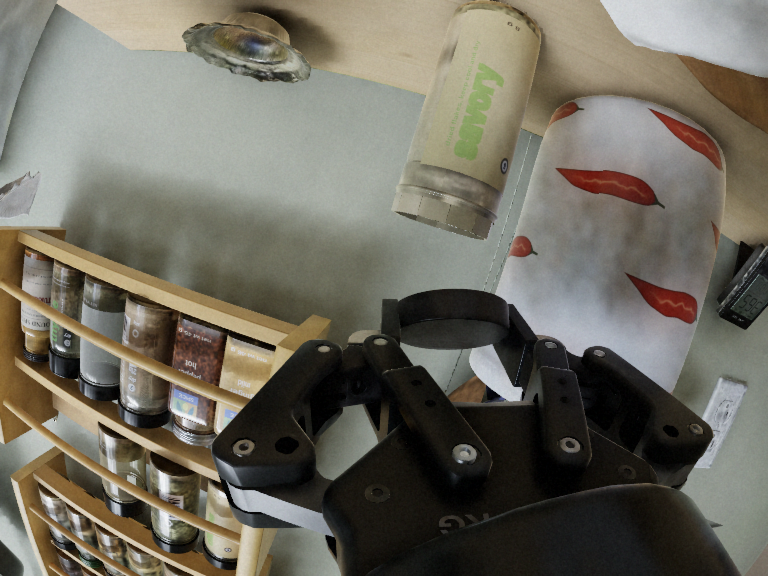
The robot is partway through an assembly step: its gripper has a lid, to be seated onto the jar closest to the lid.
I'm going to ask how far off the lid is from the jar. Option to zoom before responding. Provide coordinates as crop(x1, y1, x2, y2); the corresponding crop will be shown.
crop(290, 150, 570, 430)
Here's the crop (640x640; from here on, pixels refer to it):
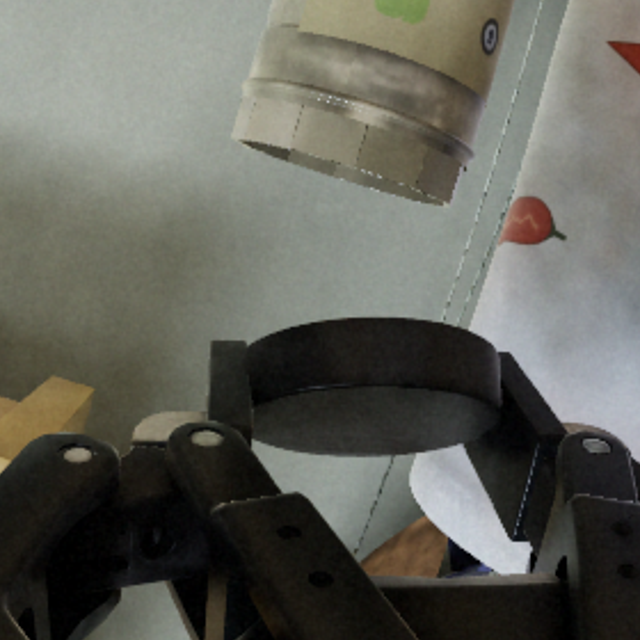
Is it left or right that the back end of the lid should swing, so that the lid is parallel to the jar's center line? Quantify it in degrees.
Left, 17°
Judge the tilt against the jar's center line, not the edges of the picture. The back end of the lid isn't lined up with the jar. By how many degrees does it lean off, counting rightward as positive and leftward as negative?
+17°
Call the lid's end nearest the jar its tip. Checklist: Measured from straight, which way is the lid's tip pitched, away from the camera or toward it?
The tip is pitched 29° away from the camera.
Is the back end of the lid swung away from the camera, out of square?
No
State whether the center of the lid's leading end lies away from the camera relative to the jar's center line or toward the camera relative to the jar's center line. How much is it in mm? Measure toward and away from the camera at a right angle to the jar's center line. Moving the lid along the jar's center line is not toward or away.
Can't tell exactly from this view: probably between 10 mm toward and 12 mm away. I'd look again from closer, or from another side.
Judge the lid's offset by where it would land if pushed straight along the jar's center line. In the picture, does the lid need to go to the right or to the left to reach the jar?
It needs to go to the left.
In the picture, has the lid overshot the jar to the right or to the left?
It has overshot to the right.
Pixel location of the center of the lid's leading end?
[367, 367]
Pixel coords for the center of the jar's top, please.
[342, 172]
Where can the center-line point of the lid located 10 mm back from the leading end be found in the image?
[368, 417]
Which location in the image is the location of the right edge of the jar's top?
[452, 208]
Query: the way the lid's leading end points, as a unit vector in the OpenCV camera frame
[0.04, -0.92, 0.39]
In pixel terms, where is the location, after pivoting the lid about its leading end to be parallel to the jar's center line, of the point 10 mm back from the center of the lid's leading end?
[351, 415]
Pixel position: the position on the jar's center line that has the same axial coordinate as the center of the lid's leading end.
[289, 340]
